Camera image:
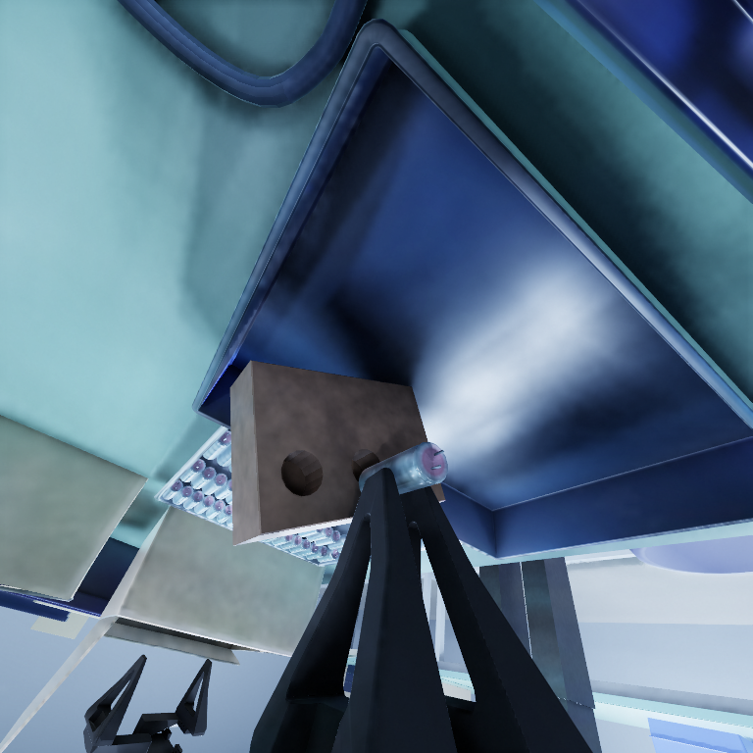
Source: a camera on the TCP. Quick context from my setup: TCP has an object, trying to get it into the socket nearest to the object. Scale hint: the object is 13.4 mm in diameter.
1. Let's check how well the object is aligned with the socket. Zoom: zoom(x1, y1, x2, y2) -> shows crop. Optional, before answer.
zoom(310, 420, 500, 610)
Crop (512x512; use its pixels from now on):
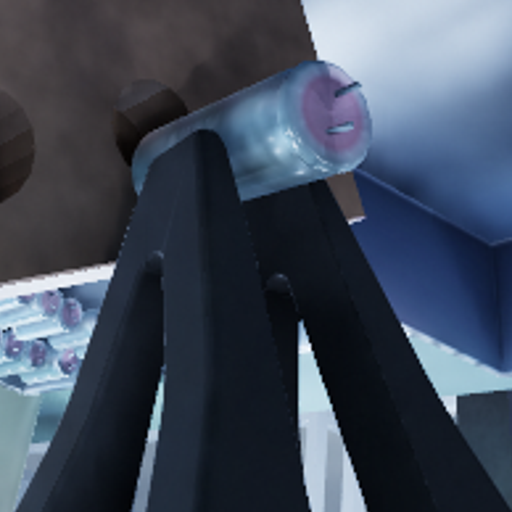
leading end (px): (167, 173)
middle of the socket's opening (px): (155, 130)
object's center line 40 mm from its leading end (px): (329, 113)
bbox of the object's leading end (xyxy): [129, 130, 204, 219]
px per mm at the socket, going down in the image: 6.3
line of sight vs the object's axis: 31°
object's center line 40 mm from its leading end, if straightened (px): (362, 92)
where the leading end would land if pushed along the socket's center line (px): (153, 180)

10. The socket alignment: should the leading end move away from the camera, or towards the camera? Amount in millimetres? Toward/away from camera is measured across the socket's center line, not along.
away, 4.4 mm

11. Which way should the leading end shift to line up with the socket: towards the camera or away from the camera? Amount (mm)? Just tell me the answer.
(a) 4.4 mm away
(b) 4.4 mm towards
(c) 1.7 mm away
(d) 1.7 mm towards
a

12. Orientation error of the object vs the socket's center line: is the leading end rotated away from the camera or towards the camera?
away

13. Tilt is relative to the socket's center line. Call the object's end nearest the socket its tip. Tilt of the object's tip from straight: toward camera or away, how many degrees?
Away, 10°
